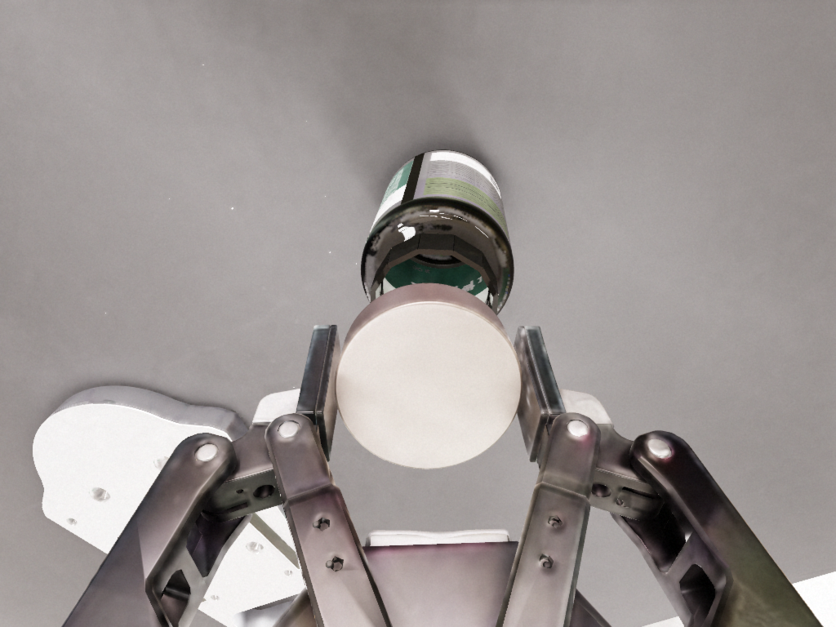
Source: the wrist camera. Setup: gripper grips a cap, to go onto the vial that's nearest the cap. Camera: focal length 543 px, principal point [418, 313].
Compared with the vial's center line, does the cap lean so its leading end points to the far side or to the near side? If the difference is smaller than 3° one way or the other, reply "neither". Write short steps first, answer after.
If it were straight, the cap would be seen about 36° from end-on
It's seen about 26° from end-on
Its tail end leans 36 - 26 = 10° to the near side, so its leading end points to the far side
=> Far side
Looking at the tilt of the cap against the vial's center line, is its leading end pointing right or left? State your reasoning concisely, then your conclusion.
Leading end at [426, 363]
10 mm back along its center line: [427, 378]
If it were straight, that would be at [424, 383]
The difference has a component of 2.5 px right
At about 3.3 px/mm, that's 2.5 / 3.3 = 0.8 mm
Its tail end leans asin(0.8 / 10) = 5° that way, so its leading end points left
=> Left
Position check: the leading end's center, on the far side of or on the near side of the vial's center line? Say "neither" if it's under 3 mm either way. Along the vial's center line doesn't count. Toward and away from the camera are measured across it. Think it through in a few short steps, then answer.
Leading end at [426, 363], vial at [433, 307]
Gap along the axis ≈ 32.8 mm
Pushed straight on, it lands at [431, 312]
Its miss has a component of 4.7 px to the far side
Scale that way ≈ 2.34 px/mm
Offset = 4.7 / 2.34 = 2.0 mm
=> neither
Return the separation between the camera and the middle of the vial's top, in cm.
20.1 cm
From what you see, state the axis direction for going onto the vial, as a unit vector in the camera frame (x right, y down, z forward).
[0.07, -0.50, 0.86]
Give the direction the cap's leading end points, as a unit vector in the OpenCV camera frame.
[-0.02, -0.35, 0.94]
